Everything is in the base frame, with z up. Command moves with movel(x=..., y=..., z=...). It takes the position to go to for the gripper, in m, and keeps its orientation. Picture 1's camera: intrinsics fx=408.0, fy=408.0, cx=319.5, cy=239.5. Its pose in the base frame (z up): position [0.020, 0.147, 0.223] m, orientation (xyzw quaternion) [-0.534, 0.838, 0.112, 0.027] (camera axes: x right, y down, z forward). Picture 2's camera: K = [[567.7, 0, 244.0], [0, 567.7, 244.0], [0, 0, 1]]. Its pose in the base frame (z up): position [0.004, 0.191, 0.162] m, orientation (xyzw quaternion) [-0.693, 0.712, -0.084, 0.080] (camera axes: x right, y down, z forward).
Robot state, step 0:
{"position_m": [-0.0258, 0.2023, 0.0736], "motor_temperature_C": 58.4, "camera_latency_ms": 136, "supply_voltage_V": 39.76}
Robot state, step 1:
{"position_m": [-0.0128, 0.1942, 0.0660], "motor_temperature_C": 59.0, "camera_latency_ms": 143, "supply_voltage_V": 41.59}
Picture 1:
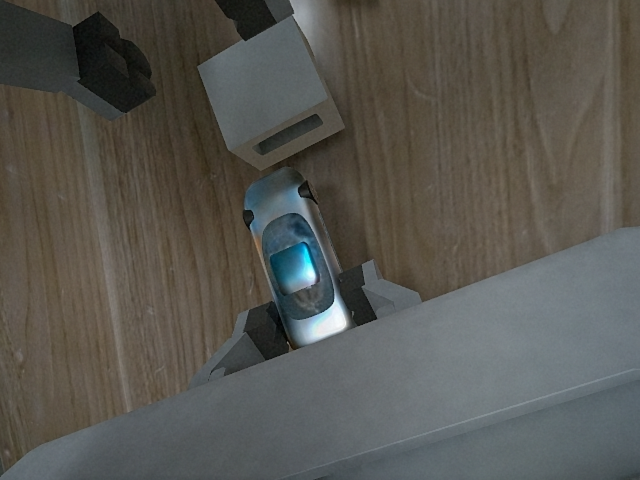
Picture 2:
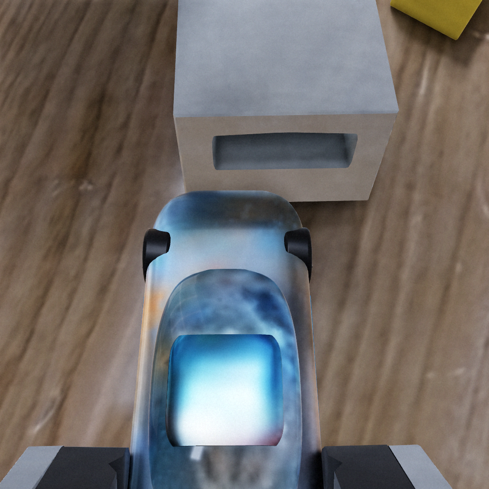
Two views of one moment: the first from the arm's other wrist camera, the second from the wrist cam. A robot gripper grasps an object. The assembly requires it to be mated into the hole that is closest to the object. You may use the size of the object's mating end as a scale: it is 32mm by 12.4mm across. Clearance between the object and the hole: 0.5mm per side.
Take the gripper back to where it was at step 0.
movel(x=-0.0258, y=0.2023, z=0.0736)
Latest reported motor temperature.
59.0 C
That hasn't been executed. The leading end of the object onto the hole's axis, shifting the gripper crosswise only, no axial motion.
movel(x=-0.0147, y=0.1814, z=0.0595)
